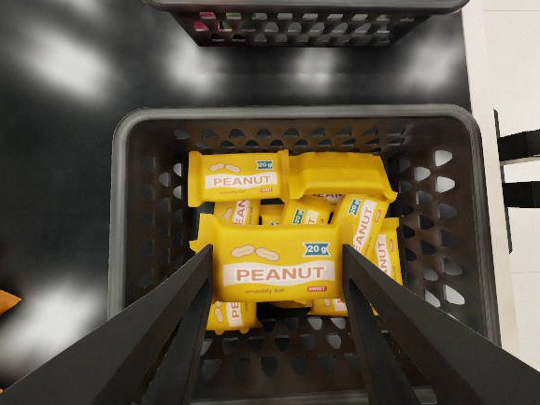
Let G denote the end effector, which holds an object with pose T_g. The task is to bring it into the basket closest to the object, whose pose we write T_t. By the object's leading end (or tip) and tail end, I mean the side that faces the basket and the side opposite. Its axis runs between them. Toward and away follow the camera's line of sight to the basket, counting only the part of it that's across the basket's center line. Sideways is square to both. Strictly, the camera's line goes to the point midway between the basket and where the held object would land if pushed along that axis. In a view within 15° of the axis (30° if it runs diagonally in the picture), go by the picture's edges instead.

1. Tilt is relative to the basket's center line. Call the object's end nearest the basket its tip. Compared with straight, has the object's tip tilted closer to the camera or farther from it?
Closer to the camera.

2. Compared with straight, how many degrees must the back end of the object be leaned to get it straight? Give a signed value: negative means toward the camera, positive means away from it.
-6°
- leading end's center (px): [277, 256]
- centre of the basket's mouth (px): [306, 251]
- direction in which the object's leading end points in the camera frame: [-0.05, -0.04, 1.00]
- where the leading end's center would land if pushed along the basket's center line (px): [276, 254]
